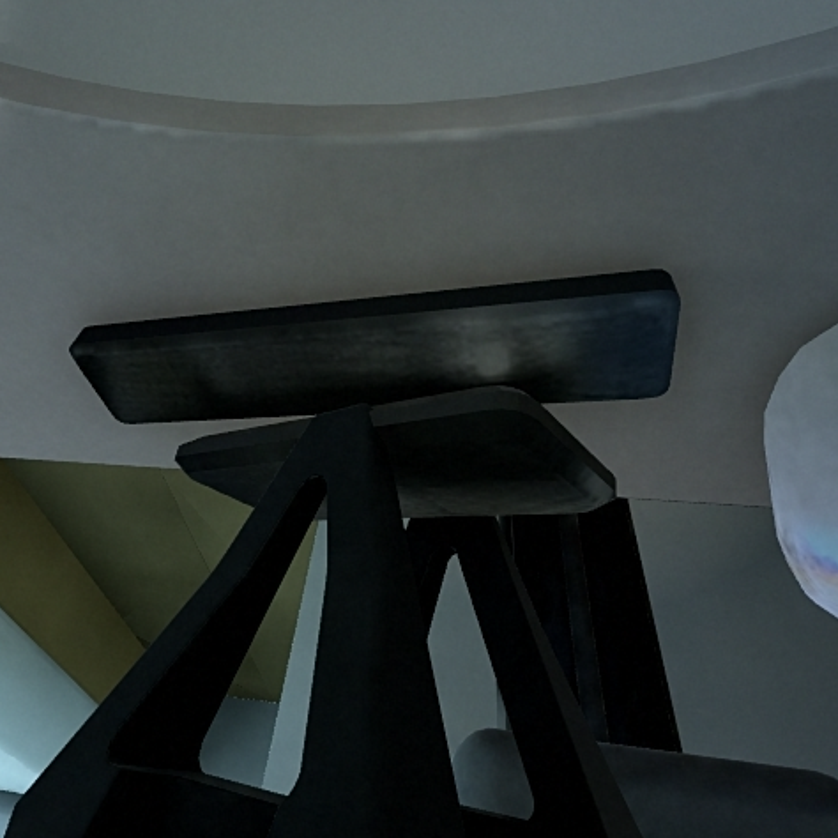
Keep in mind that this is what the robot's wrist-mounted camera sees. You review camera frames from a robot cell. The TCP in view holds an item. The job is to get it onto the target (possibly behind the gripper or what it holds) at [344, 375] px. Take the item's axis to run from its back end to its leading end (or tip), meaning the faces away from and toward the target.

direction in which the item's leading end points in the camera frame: [0.19, -0.85, 0.50]
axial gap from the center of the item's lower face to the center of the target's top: 0.0163 m
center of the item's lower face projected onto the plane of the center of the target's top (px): (380, 396)
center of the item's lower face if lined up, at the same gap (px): (333, 428)

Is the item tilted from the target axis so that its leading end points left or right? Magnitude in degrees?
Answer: right, 1°

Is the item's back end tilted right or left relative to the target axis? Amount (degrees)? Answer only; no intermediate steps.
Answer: left, 1°

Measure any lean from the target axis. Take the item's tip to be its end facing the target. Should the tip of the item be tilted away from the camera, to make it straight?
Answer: Yes

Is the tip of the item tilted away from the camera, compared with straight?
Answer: No

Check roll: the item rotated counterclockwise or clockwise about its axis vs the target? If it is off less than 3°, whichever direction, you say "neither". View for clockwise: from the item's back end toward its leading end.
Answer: counterclockwise

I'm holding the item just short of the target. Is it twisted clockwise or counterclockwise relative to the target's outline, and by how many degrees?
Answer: Counterclockwise, 23 degrees.

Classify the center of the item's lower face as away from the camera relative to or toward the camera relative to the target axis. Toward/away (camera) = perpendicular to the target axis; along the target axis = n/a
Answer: away

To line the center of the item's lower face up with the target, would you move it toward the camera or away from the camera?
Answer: toward
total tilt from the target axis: 18°
